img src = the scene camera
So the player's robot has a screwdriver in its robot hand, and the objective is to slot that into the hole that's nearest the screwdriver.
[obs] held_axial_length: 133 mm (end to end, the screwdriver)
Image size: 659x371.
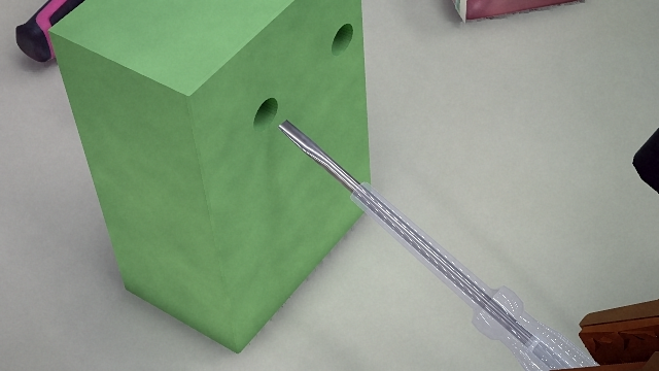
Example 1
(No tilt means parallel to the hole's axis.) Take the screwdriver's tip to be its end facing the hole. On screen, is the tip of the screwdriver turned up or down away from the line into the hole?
up
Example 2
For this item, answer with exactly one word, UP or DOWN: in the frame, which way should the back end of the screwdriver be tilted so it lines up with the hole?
UP
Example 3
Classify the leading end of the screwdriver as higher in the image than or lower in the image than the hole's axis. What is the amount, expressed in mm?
0 mm
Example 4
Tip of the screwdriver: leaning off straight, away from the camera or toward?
Toward
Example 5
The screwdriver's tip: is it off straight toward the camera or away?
Toward, by 15°.
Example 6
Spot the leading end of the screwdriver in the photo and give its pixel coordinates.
(282, 123)
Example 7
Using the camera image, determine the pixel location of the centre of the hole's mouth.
(265, 115)
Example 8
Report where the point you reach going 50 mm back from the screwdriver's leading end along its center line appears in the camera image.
(451, 271)
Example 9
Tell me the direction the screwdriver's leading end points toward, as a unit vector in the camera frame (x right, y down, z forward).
[-0.74, -0.65, 0.17]
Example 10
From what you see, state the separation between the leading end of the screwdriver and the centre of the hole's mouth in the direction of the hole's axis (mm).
5 mm
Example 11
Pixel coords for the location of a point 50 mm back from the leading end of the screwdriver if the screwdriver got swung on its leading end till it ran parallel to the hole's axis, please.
(475, 213)
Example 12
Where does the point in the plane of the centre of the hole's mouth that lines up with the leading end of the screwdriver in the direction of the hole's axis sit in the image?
(265, 115)
